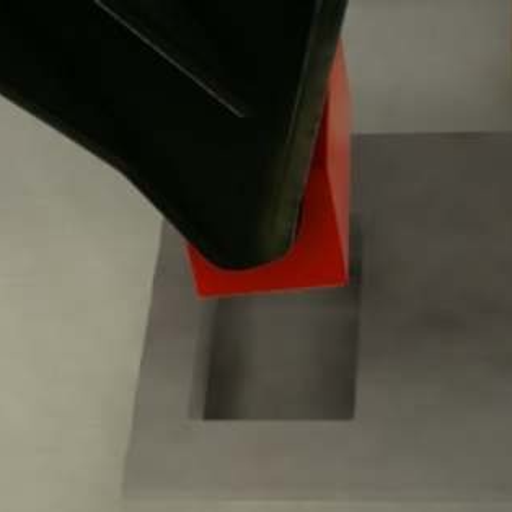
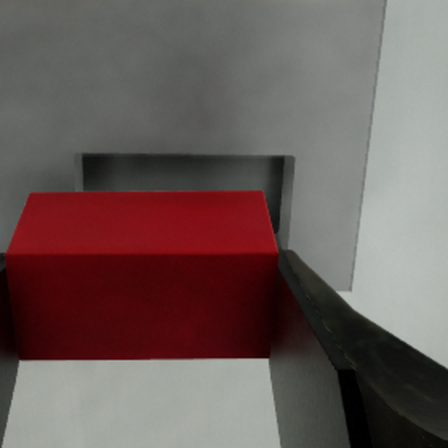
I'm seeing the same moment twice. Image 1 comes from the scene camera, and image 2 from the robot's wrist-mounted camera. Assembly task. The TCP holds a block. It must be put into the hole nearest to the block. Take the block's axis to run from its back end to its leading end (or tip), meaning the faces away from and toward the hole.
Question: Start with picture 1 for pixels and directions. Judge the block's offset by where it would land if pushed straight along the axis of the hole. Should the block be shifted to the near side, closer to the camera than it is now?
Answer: Yes

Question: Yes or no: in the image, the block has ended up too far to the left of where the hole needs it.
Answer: No

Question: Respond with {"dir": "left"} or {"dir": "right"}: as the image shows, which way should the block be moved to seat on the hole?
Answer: {"dir": "left"}

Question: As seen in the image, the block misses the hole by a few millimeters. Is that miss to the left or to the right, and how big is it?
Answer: To the right, 2 mm

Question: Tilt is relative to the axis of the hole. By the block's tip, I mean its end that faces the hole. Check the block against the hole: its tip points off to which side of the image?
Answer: Right

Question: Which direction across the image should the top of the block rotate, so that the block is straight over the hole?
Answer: Right
